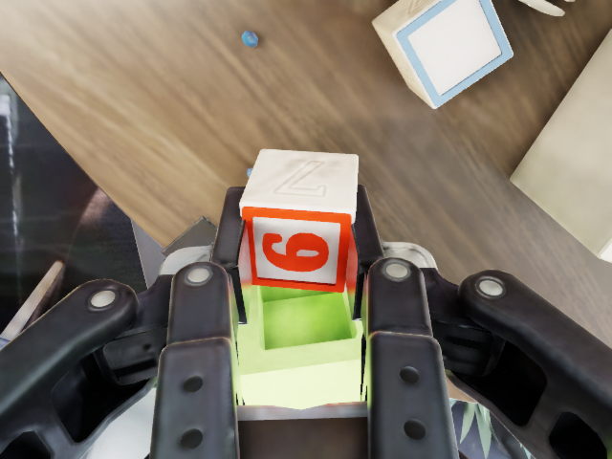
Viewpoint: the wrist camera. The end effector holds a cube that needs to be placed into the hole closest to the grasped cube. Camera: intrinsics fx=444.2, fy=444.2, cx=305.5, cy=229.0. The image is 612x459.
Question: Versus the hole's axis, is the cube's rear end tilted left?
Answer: no
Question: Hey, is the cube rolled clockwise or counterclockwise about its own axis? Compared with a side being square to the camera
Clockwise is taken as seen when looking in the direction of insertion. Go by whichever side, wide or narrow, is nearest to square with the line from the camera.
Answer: clockwise
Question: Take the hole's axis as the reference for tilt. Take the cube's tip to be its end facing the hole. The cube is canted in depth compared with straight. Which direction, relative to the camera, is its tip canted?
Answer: Toward the camera
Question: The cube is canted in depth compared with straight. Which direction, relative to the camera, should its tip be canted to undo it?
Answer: Away from the camera
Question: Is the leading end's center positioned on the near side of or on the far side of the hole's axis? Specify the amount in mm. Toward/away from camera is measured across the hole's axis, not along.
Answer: far side, 5 mm
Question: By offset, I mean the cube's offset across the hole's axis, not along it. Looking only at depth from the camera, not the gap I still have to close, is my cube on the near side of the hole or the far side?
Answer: It's on the far side.
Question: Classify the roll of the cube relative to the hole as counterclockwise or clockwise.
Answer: clockwise
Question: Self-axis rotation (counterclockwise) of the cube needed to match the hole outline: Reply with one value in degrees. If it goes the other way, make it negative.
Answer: 13
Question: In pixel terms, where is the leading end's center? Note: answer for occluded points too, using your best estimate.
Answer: [302, 256]
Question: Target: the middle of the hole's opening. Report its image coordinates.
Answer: [304, 304]
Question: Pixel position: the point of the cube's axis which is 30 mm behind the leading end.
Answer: [302, 177]
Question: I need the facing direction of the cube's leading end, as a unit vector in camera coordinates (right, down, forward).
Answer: [0.00, 0.78, 0.63]
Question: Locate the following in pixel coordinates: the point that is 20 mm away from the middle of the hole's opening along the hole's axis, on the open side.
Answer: [300, 265]
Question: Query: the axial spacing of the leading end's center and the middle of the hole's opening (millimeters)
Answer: 19 mm
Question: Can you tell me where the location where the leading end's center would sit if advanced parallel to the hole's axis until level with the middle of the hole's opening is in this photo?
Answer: [305, 293]
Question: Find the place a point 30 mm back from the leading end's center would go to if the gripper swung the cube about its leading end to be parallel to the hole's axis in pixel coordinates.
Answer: [294, 182]
